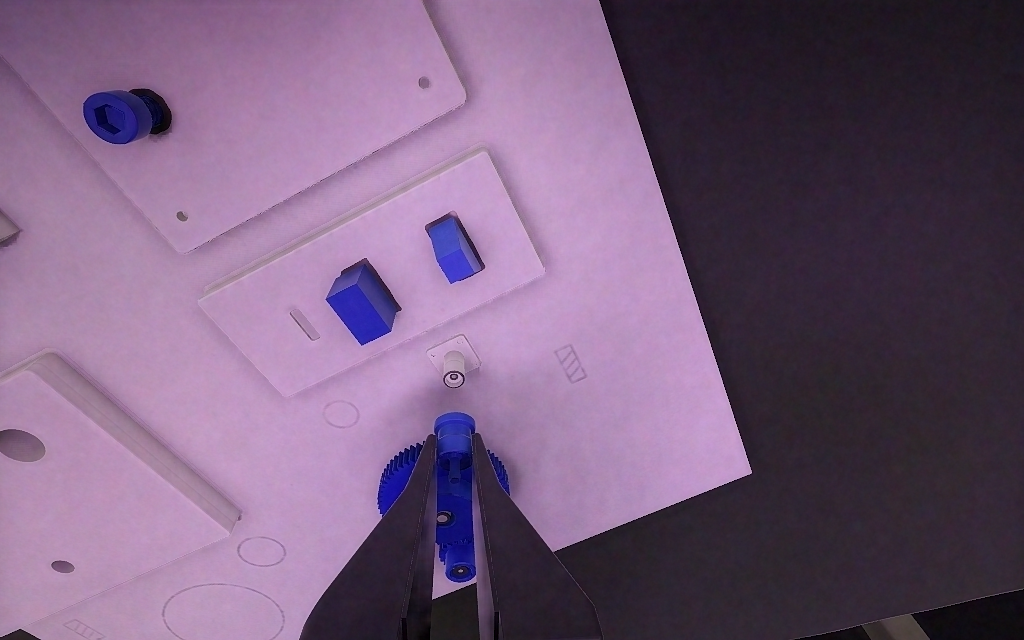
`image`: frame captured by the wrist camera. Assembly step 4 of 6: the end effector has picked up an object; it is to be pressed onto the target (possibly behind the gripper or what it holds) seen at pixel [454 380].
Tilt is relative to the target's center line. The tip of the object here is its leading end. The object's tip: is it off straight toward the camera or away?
Toward, by 15°.
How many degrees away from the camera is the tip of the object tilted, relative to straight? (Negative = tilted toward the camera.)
-15°
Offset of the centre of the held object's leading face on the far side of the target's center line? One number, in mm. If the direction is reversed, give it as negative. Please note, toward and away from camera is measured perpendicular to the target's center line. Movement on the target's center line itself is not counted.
4
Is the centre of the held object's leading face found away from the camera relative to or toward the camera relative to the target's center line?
Away
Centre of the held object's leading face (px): [454, 423]
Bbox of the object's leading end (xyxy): [433, 411, 475, 434]
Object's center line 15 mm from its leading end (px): [454, 461]
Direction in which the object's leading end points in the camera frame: [-0.08, -0.70, 0.71]
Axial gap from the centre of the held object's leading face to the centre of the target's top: 21 mm
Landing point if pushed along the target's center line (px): [454, 387]
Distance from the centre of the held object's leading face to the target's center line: 4 mm
